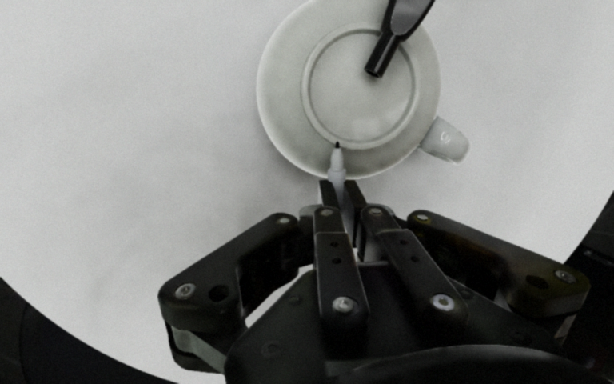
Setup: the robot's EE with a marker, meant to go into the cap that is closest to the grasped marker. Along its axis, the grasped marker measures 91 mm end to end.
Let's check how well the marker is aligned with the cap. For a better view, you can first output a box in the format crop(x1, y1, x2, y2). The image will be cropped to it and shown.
crop(270, 60, 430, 220)
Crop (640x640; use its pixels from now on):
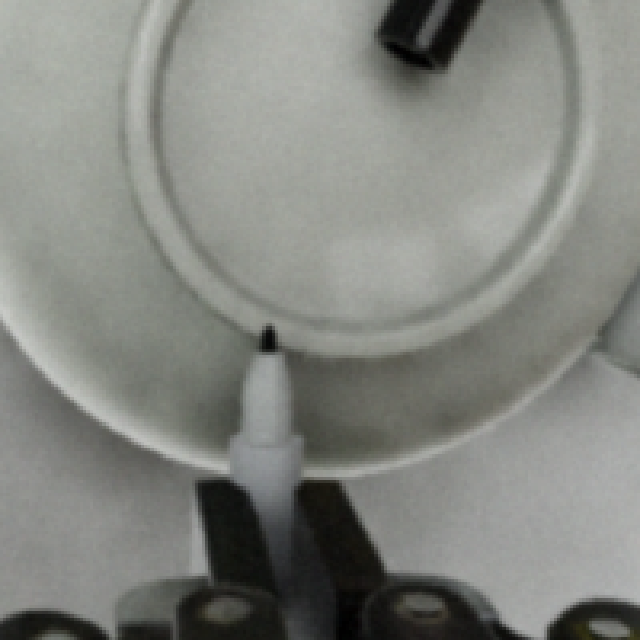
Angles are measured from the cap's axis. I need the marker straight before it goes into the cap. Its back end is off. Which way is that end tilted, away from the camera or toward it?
Away from the camera.
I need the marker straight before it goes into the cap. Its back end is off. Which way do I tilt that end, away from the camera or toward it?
Toward the camera.
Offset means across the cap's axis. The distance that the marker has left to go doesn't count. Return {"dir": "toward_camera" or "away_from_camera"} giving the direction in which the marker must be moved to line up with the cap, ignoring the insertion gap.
{"dir": "toward_camera"}
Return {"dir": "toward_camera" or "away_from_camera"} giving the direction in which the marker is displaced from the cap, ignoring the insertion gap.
{"dir": "away_from_camera"}
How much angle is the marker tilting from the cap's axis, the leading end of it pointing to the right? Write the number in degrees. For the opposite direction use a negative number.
-26.2
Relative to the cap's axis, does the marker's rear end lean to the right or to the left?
Right
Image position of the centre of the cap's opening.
[409, 54]
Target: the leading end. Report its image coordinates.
[269, 322]
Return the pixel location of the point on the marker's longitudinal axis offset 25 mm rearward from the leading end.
[265, 502]
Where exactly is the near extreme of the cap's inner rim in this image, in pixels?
[412, 48]
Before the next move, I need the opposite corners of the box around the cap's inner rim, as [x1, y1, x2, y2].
[382, 39, 436, 69]
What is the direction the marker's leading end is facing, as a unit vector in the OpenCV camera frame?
[0.00, -0.96, -0.29]
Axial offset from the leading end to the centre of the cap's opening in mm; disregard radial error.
37 mm
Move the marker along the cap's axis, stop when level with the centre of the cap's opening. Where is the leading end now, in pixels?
[405, 61]
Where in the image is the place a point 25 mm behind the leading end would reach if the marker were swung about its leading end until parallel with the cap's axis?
[184, 486]
